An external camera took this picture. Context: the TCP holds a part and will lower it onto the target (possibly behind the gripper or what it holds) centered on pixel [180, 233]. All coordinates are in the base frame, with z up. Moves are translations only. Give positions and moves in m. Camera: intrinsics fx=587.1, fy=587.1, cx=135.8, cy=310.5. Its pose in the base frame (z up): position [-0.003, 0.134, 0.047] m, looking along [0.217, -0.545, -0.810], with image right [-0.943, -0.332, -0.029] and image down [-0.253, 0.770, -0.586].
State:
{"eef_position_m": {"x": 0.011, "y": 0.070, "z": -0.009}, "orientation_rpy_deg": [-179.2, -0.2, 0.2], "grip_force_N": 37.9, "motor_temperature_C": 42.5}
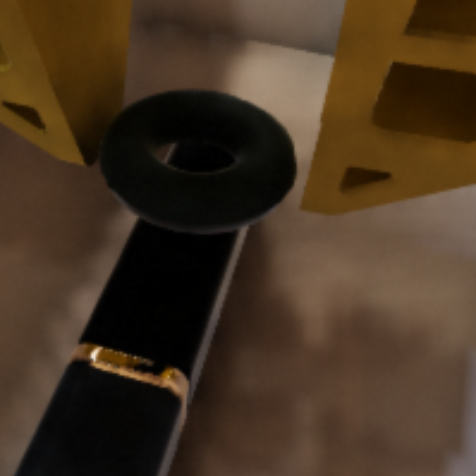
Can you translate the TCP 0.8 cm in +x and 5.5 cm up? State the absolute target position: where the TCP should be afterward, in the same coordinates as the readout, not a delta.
{"x": 0.019, "y": 0.070, "z": 0.046}

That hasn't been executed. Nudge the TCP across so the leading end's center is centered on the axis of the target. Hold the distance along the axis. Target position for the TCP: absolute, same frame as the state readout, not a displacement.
{"x": 0.011, "y": 0.077, "z": -0.009}
